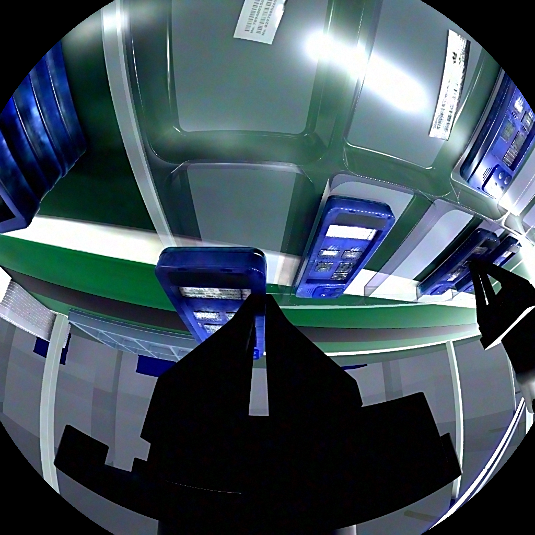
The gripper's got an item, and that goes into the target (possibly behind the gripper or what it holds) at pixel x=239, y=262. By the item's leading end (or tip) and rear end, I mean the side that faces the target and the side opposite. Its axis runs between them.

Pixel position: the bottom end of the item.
(229, 312)
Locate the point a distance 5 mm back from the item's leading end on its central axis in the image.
(229, 319)
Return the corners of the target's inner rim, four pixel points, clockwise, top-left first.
(156, 172), (321, 176), (280, 305), (204, 302)
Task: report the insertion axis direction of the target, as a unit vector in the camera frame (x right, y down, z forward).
[0.00, -0.84, 0.55]
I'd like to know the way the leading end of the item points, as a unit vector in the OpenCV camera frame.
[0.00, -0.75, 0.66]
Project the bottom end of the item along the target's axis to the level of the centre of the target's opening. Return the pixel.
(233, 268)
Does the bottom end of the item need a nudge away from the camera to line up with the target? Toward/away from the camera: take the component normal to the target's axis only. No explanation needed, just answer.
no
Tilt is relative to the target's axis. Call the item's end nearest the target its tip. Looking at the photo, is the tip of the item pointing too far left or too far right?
It's pointing too far right.
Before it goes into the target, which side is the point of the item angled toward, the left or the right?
It's angled toward the right.
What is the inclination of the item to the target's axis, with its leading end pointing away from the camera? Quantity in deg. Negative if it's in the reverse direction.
8
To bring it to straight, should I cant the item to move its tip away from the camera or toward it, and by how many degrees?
Tip toward the camera, 8°
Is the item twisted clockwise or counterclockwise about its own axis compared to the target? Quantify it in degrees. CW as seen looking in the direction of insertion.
counterclockwise, 3°
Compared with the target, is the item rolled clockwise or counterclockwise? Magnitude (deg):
counterclockwise, 3°
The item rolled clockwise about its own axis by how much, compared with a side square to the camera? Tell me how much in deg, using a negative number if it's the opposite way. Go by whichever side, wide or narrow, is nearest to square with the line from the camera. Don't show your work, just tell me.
-10
